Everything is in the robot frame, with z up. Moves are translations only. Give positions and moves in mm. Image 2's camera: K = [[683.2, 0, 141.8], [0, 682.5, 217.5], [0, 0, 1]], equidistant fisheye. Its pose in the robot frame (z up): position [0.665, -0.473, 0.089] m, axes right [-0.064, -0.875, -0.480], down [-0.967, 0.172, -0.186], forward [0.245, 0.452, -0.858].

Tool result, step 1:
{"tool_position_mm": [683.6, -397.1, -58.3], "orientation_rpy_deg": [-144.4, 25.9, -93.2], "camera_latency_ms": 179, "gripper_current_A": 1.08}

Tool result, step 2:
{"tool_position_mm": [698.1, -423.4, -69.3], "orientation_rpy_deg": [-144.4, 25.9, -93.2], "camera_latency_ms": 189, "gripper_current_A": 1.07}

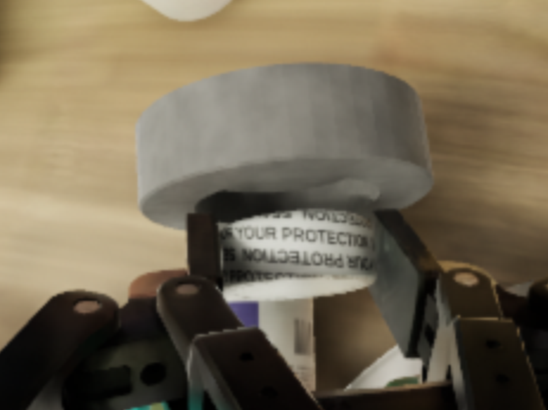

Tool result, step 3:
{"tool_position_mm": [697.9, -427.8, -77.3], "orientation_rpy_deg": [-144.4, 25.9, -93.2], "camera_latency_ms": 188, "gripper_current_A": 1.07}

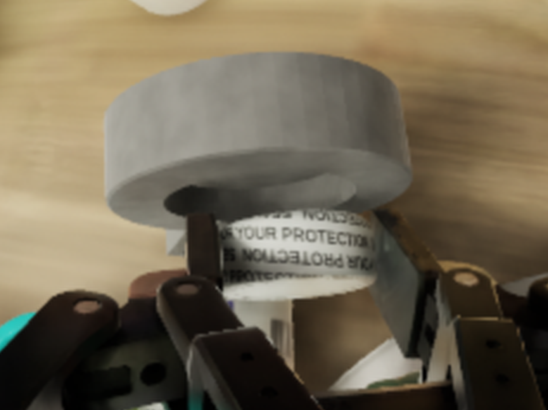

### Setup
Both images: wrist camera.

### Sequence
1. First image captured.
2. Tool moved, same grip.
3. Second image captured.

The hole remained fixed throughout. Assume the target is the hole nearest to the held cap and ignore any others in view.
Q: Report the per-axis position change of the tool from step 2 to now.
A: [-0.2, -4.4, -8.0]
